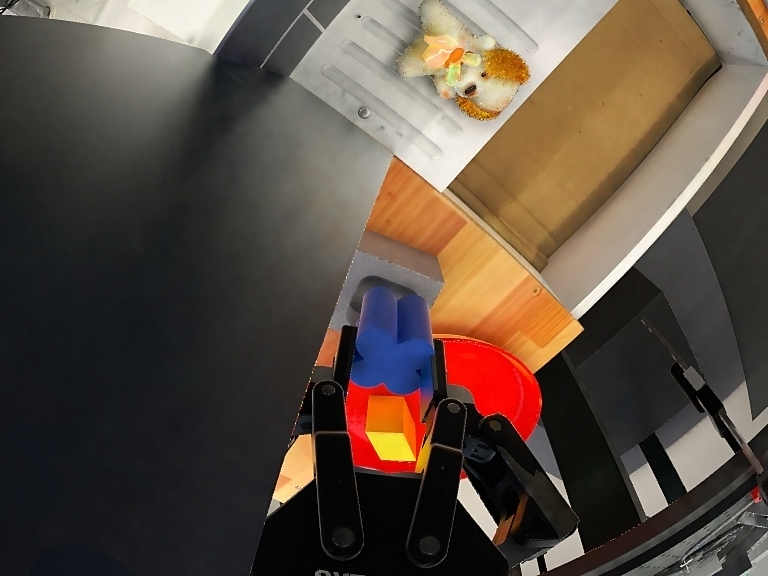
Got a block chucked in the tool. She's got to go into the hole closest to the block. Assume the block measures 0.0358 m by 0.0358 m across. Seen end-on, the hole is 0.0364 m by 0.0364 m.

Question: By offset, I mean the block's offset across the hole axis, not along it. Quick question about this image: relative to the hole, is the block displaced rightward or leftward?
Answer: It's displaced rightward.
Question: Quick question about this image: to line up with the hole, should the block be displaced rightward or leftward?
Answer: It should be displaced leftward.
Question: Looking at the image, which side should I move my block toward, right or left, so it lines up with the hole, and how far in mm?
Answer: Left, 5.7 mm
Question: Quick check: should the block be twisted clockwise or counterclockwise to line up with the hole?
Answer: clockwise
